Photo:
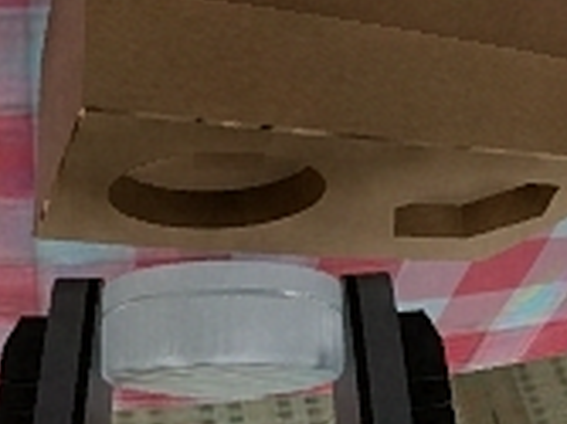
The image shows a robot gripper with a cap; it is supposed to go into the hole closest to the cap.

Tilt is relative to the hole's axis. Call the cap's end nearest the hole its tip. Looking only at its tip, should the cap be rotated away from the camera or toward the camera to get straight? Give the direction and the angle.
Toward the camera, 2°

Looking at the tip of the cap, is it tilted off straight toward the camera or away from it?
Away

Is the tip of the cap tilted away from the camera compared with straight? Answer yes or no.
yes

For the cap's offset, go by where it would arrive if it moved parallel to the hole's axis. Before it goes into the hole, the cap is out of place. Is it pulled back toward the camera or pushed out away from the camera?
Pulled back

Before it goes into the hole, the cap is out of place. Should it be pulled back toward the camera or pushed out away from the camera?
Pushed out
